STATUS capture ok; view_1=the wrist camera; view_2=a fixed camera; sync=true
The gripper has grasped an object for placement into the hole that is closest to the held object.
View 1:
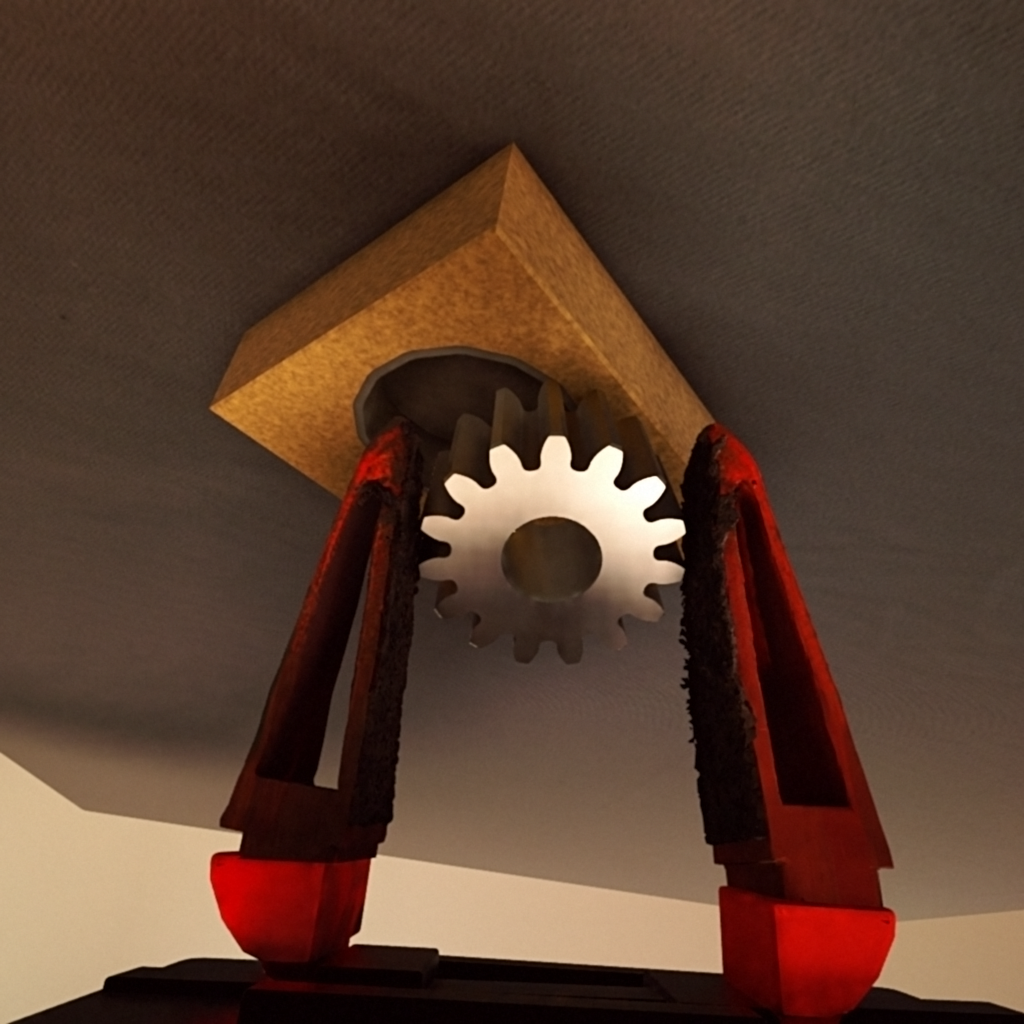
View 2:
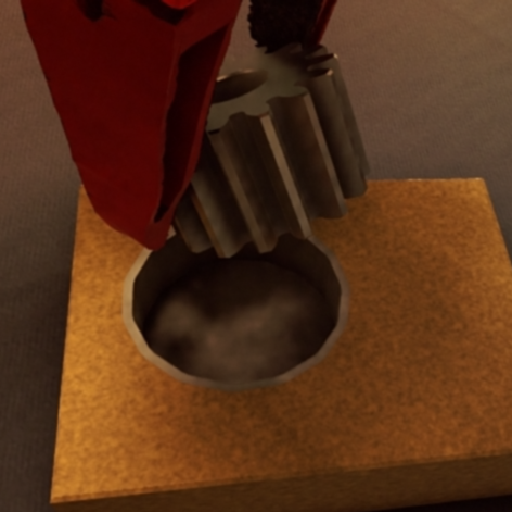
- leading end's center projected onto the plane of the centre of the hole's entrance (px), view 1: (552, 435)
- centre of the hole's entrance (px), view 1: (470, 435)
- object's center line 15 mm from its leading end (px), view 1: (549, 528)
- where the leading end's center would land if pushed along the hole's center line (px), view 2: (273, 240)
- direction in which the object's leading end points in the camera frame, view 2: [0.23, 0.77, 0.60]
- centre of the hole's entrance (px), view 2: (239, 293)
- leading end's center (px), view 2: (274, 199)
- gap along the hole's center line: 13 mm

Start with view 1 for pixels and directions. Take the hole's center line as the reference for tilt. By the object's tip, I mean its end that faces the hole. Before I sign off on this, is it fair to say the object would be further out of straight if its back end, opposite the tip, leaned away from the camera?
No

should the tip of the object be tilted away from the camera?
no

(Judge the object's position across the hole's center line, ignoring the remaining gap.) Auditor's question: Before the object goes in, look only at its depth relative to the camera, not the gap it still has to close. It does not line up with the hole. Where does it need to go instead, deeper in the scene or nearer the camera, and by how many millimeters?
Deeper in the scene, 4 mm

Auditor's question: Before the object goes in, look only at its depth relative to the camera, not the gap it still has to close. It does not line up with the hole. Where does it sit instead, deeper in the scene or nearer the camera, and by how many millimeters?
Nearer the camera, 4 mm
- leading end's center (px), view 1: (547, 489)
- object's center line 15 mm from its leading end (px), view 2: (248, 135)
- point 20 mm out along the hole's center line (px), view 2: (236, 230)
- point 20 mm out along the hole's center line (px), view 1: (455, 517)

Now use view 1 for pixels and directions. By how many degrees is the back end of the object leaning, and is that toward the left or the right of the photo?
2°, toward the right.

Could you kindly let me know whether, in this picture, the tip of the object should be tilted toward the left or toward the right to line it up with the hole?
The tip should be tilted toward the right.
